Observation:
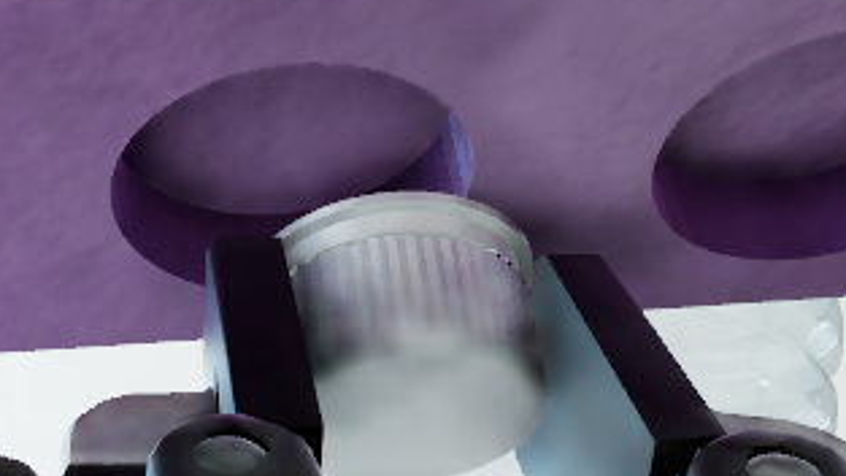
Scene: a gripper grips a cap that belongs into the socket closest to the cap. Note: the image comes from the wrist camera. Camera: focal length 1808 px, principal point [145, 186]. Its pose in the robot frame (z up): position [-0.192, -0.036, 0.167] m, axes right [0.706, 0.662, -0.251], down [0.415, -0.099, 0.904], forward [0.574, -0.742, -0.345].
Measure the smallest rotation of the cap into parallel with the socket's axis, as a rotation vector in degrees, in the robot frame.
[-1, 1, 0]
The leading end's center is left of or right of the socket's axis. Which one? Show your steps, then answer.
Leading end at [388, 275], socket at [291, 187]
Gap along the axis ≈ 0.5 mm
Pushed straight in, it lands at [387, 270]
Its miss has a component of 82.2 px right
Scale that way ≈ 10.74 px/mm
Offset = 82.2 / 10.74 = 7.7 mm
Answer: Right
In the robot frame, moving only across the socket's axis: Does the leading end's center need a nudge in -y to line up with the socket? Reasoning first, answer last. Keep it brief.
Move right ≈ -7.7 mm, along [0.57, 0.74, -0.35]
Move away from the camera ≈ -15.0 mm, along [0.82, -0.52, 0.24]
y: -7.7 × 0.74 + -15.0 × -0.52 = 2.1 mm
Answer: No
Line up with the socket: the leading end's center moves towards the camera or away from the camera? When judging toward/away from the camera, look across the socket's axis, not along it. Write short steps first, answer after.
Leading end at [388, 275], socket at [291, 187]
Gap along the axis ≈ 0.5 mm
Pushed straight in, it lands at [387, 270]
Its miss has a component of 96.4 px away from the camera
Scale that way ≈ 6.43 px/mm
Offset = 96.4 / 6.43 = 15.0 mm
Answer: Towards
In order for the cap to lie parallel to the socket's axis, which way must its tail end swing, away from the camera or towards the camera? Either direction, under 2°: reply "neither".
neither
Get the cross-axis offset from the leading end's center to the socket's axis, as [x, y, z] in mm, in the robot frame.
[-16.7, 2.1, -1.0]
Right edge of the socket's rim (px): [473, 159]
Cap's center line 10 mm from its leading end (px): [401, 362]
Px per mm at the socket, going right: 11.1
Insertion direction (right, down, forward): [-0.06, -0.78, 0.63]
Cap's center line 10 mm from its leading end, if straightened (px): [403, 361]
